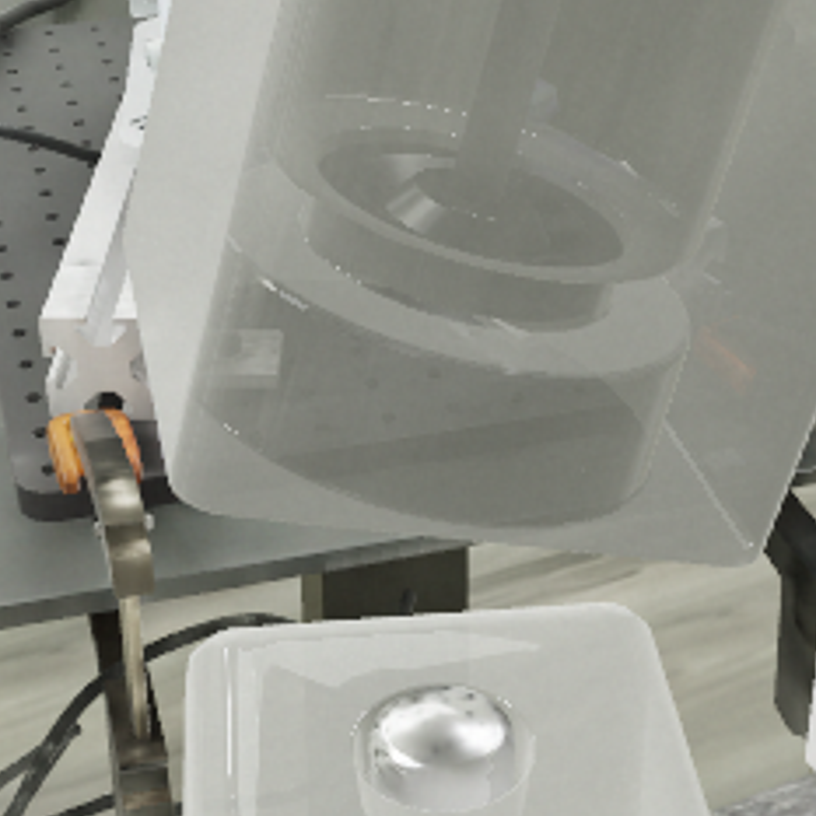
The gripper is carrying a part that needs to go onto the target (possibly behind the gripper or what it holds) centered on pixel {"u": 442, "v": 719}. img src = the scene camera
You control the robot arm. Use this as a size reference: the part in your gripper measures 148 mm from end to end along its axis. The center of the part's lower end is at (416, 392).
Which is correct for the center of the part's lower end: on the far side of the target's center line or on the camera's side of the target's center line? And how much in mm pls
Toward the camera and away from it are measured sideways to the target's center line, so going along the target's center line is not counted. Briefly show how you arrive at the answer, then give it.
Lower end at (416, 392), target at (442, 719)
Gap along the axis ≈ 28.2 mm
Pushed straight on, it lands at (420, 652)
Its miss has a component of 67.3 px away from the camera
Scale that way ≈ 7.38 px/mm
Offset = 67.3 / 7.38 = 9.1 mm
Final answer: Far side, 9.1 mm
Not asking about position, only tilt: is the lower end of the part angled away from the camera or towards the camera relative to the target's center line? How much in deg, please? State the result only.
Towards, 5°
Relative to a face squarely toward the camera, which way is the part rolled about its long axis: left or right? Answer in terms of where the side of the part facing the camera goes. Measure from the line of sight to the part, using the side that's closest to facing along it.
Right
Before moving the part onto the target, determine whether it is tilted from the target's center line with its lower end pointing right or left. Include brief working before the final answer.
Lower end at (416, 392)
30 mm back along its center line: (515, 55)
If it were straight, that would be at (411, 55)
The difference has a component of 104.8 px right
At about 13.11 px/mm, that's 104.8 / 13.11 = 8.0 mm
Its back end leans asin(8.0 / 30) = 15° that way, so its lower end points left
Final answer: Left
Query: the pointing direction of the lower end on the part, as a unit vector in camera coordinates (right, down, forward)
[-0.25, 0.87, 0.43]
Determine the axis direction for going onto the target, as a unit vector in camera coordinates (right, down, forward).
[0.02, 0.85, 0.52]
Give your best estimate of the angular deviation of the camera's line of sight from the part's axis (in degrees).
64°
